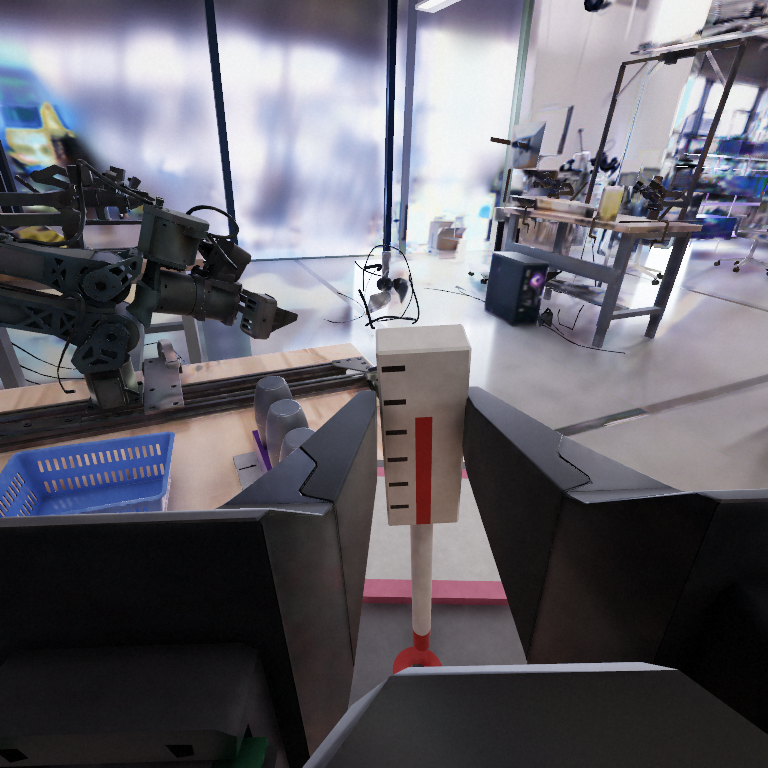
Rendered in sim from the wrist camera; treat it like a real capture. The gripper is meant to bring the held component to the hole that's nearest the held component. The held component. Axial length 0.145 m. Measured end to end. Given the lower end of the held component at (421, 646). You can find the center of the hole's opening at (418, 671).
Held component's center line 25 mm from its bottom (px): (421, 615)
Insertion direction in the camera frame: [-0.04, 0.88, 0.47]
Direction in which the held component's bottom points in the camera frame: [0.05, 0.81, 0.58]
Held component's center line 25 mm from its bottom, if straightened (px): (426, 607)
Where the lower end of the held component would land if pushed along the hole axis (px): (418, 672)
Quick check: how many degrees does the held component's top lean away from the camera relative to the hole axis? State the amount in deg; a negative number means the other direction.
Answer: -9
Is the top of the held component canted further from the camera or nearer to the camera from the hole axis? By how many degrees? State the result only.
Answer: 9° nearer
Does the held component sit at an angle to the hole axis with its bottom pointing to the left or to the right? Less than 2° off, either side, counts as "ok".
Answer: Right
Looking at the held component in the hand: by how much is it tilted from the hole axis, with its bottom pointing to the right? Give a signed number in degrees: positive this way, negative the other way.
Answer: 3
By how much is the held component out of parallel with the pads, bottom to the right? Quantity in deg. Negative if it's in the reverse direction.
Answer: 1
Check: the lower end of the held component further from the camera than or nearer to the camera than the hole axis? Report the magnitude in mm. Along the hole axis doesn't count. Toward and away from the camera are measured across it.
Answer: 0.4 mm nearer
